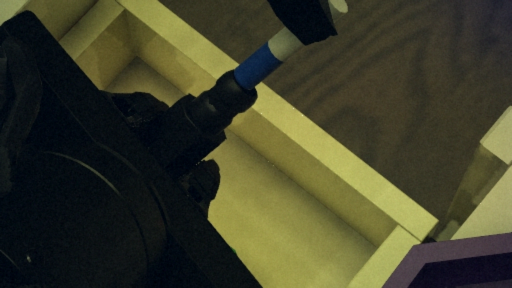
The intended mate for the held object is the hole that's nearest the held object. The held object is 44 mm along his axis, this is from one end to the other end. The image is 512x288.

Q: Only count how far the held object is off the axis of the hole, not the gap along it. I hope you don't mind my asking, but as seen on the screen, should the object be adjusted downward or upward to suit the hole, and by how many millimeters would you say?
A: Downward, 2 mm
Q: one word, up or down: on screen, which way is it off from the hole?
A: up
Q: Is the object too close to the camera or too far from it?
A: Too close
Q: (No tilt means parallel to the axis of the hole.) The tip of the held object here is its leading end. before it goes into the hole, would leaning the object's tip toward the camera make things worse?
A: no
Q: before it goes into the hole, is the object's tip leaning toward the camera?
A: no
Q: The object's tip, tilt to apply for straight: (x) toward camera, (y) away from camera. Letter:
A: x
